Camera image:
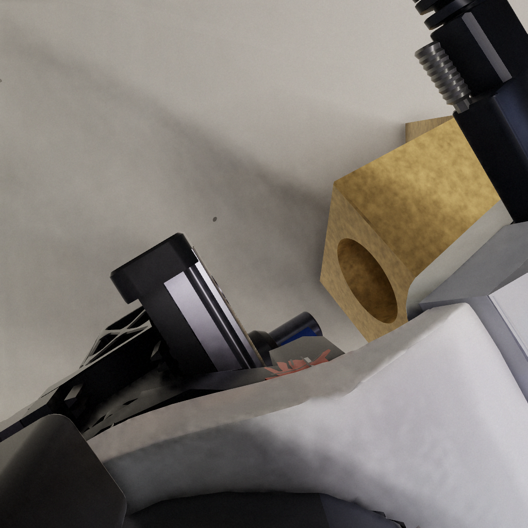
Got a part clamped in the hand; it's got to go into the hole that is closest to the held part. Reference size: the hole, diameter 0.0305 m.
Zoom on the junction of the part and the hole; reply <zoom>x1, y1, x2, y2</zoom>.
<zoom>280, 190, 450, 360</zoom>
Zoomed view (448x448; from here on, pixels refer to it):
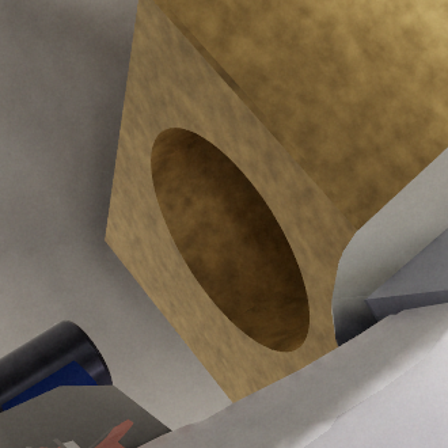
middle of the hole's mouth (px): [226, 241]
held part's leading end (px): [87, 356]
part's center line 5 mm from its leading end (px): [52, 377]
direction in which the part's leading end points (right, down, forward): [0.84, -0.48, 0.27]
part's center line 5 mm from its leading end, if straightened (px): [52, 377]
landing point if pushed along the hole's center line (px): [236, 266]
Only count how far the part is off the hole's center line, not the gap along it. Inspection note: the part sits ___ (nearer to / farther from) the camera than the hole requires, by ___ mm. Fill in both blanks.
Farther from, 1.5 mm
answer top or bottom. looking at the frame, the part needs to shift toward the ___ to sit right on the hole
top
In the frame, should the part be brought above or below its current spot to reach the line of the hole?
Above
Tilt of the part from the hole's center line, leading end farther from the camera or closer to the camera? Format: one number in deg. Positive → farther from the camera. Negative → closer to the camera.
+1
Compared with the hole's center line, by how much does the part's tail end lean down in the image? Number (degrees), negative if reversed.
+1
